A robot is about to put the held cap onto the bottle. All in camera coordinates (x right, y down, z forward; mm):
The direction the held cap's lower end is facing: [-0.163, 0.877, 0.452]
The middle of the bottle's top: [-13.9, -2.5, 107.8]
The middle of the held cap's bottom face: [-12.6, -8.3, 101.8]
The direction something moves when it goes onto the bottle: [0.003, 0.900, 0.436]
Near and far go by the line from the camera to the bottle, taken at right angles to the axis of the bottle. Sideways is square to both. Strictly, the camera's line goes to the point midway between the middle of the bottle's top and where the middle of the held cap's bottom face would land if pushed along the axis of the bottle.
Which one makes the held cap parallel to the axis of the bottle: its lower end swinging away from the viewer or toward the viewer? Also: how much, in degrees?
3° toward
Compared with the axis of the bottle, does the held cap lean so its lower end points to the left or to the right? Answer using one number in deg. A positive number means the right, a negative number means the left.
-9
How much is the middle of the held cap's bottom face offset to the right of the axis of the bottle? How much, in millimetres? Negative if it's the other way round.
+1
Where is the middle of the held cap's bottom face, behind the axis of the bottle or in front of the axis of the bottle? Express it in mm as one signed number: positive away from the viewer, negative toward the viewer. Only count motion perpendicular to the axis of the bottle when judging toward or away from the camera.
-3
